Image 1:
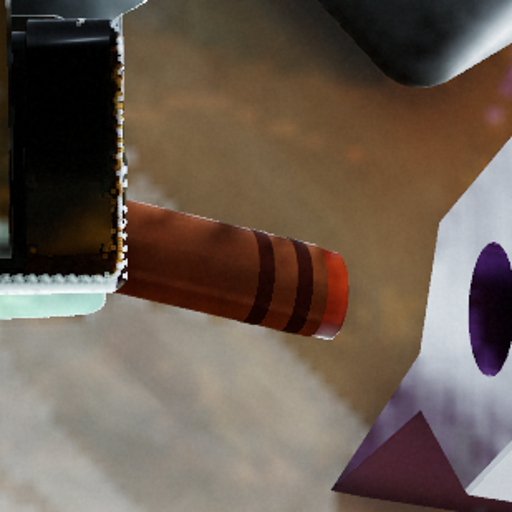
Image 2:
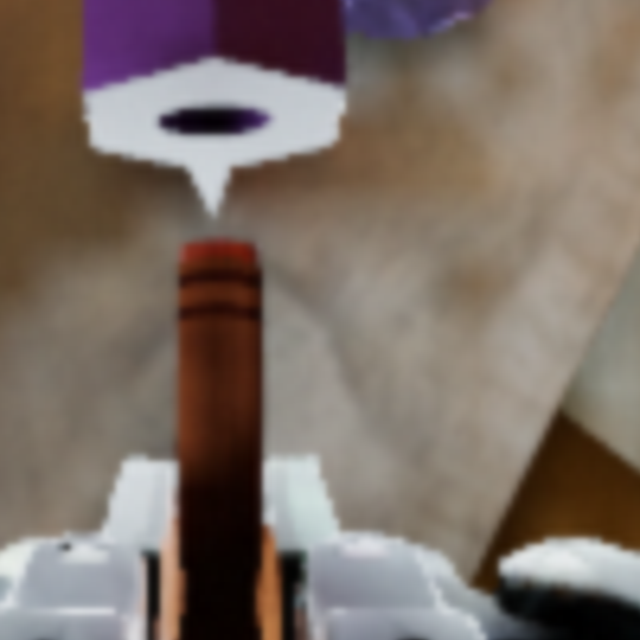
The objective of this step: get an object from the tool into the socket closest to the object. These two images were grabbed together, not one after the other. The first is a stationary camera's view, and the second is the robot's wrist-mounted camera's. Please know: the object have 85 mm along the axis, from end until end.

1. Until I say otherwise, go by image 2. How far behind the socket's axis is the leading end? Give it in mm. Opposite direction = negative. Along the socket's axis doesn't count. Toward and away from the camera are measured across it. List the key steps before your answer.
Image 2: leading end at [219, 246], socket at [214, 121]
Image 1: leading end at [336, 296], socket at [491, 309]
Let g be the gap along the axis, d the offset away from image 2's camera, and s the offset to the right in image 2
s ≈ 0.3 mm
In image 2 it looks 18.5 mm out along the axis: 0.92 g + 0.39 d = 18.5
In image 1 it looks 1.8 mm across the axis (down is positive): 0.58 d + 0.82 s = 1.8
Solving: g = 19.0 mm, d = 2.7 mm
Answer: 2.7
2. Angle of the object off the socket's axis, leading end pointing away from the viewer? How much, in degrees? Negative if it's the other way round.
4
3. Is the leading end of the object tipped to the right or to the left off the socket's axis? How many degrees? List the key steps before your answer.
Leading end at [219, 246]
50 mm back along its center line: [220, 588]
If it were straight, that would be at [227, 588]
The difference has a component of 6.9 px to the left
At about 7.33 px/mm, that's 6.9 / 7.33 = 0.9 mm
Its back end leans asin(0.9 / 50) = 1° that way, so its leading end points to the right
Answer: 1 degree right
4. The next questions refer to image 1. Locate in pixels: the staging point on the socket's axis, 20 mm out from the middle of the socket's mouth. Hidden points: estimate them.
[337, 281]
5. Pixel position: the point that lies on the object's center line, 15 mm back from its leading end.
[221, 269]
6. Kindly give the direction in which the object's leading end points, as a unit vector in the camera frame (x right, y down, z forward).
[0.87, 0.21, 0.45]
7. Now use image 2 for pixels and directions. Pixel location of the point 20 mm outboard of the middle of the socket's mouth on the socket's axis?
[217, 248]
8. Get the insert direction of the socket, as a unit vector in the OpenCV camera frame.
[-0.02, -0.92, 0.40]
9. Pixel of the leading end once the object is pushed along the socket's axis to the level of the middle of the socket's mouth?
[216, 128]
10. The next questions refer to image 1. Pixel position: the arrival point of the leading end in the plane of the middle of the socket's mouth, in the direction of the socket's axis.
[481, 322]
